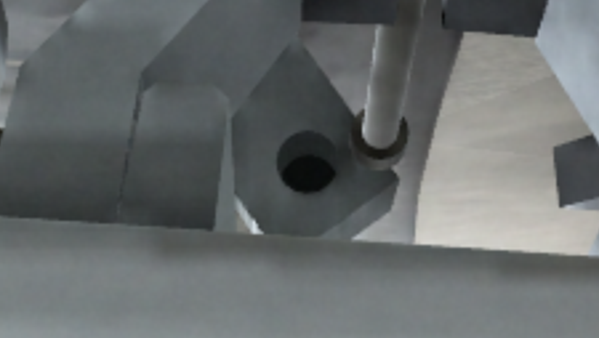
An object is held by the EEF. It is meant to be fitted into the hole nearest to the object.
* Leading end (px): (378, 142)
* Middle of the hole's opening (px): (307, 161)
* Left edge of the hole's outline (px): (275, 161)
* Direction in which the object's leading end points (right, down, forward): [-0.05, 0.54, 0.84]
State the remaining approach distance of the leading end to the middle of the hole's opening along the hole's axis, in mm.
Can't tell exactly when looking along the axis: about 0 to 10 mm. A side view would help.
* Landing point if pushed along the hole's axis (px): (377, 148)
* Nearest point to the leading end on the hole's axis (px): (307, 156)
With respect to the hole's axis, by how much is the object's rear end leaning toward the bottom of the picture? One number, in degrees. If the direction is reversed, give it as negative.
-8
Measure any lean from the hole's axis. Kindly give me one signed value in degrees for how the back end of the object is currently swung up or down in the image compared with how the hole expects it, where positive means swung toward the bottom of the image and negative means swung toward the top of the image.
-8°
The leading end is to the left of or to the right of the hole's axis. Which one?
Right
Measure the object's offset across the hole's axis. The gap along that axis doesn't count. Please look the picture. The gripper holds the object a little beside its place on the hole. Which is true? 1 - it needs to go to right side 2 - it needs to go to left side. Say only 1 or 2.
2
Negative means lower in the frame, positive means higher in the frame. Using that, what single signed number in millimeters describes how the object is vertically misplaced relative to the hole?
+1.9 mm
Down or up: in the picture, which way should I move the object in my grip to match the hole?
down
